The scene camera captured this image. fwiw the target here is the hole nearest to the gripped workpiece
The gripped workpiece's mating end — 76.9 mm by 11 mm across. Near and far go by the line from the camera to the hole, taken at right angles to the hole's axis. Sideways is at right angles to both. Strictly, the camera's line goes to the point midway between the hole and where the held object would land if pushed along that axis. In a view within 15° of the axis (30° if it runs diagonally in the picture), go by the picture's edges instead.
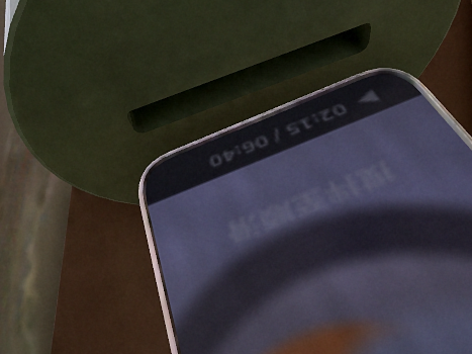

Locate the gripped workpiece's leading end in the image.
[264, 120]

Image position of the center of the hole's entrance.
[251, 80]

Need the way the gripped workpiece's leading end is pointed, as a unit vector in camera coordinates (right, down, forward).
[-0.26, -0.70, 0.66]

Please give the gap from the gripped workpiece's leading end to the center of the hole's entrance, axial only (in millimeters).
16.9

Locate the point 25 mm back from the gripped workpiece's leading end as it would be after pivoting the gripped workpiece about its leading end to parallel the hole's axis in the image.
[307, 199]

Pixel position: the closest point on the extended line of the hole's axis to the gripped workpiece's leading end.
[274, 121]

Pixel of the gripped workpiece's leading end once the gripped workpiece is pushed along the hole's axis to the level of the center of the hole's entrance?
[242, 78]

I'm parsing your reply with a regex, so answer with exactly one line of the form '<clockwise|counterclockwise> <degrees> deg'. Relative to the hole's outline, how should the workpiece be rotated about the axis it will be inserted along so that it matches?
clockwise 4.6 deg

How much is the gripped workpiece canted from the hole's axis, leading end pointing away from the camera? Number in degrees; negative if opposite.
-1.4

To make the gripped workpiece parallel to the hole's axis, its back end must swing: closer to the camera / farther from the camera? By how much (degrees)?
1.4° closer

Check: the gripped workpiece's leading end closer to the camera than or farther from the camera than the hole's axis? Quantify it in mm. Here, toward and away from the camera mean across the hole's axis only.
2.4 mm closer

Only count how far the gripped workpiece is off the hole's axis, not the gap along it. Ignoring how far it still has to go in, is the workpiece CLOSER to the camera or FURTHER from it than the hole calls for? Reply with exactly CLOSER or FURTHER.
CLOSER

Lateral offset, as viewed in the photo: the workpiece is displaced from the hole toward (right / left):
Left

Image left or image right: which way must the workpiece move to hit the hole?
Image right

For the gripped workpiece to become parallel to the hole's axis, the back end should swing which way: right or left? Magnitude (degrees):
1.2° right

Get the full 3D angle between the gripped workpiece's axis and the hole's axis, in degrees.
1.8
